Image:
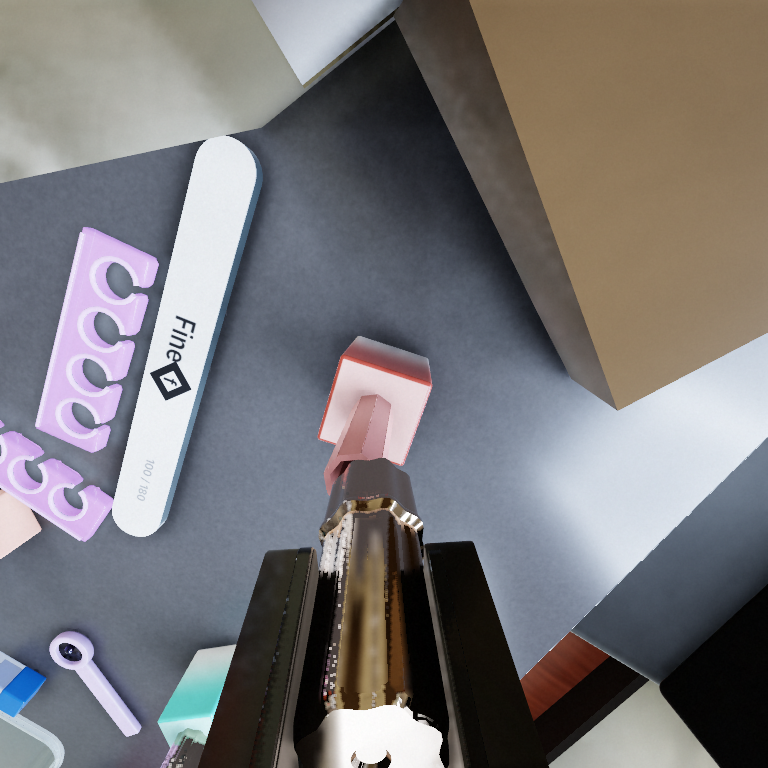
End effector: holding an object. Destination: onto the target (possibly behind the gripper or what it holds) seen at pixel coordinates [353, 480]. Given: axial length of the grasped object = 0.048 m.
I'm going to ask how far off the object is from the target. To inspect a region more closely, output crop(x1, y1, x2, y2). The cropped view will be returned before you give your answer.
crop(240, 390, 590, 740)
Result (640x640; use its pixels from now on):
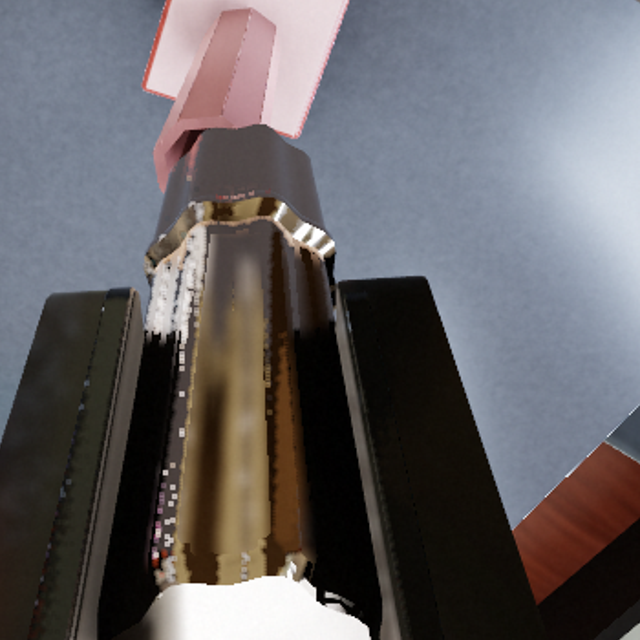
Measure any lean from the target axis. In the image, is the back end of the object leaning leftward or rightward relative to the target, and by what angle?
Rightward, 5°
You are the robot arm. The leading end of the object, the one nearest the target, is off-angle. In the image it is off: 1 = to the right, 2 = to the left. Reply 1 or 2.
2
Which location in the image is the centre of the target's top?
[207, 166]
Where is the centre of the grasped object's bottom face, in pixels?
[242, 189]
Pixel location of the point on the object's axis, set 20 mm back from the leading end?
[241, 312]
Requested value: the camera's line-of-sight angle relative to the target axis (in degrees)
29
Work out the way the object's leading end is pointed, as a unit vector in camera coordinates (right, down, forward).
[-0.02, -0.29, 0.96]
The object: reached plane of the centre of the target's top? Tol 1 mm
no
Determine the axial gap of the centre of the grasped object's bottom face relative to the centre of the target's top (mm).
4.5
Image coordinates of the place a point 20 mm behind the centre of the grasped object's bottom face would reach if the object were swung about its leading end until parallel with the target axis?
[220, 307]
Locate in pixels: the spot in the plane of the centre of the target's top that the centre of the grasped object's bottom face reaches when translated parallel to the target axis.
[246, 169]
